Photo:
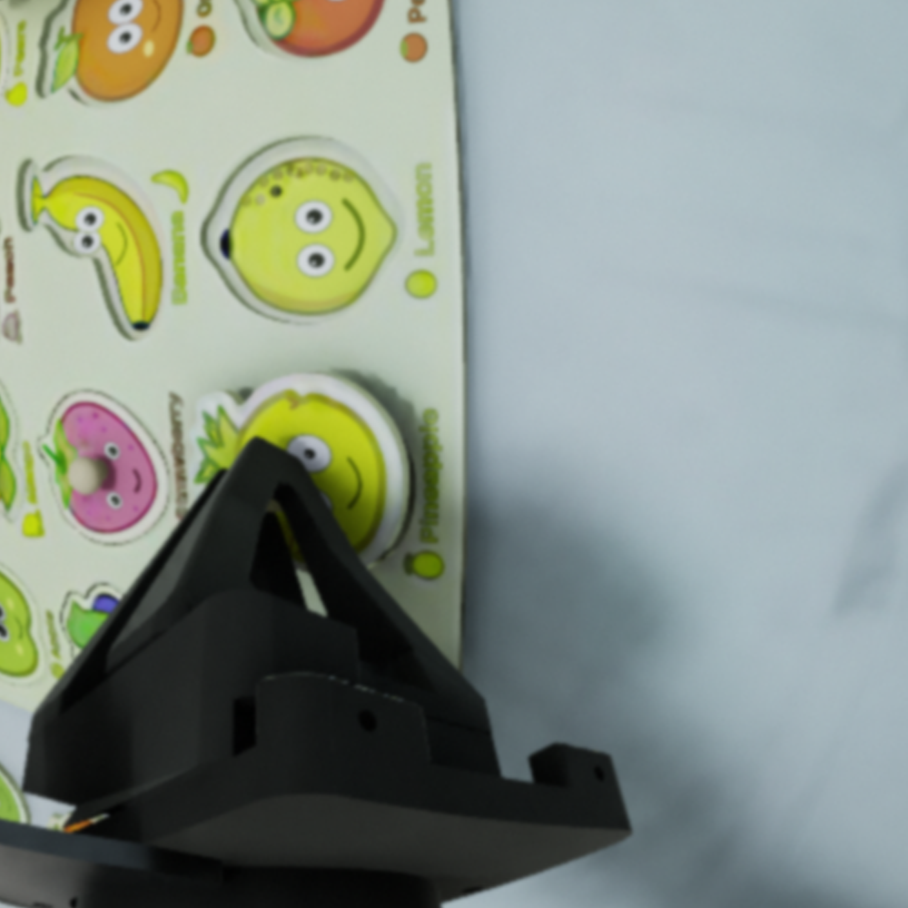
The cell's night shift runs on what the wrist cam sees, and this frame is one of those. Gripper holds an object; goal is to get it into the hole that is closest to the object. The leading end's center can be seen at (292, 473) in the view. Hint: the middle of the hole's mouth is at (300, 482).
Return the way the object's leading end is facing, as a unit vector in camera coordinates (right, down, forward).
[0.49, -0.10, 0.87]
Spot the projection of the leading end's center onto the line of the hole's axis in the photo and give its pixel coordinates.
(280, 495)
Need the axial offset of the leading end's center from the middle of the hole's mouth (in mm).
12.7
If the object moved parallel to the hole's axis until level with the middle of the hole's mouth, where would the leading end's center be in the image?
(311, 460)
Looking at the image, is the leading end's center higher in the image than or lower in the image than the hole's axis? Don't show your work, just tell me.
higher
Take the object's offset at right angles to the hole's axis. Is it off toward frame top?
Yes
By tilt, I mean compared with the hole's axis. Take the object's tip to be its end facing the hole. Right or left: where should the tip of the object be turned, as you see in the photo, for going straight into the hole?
left
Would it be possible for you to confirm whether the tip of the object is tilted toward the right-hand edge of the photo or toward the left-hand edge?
It is tilted toward the right-hand edge.
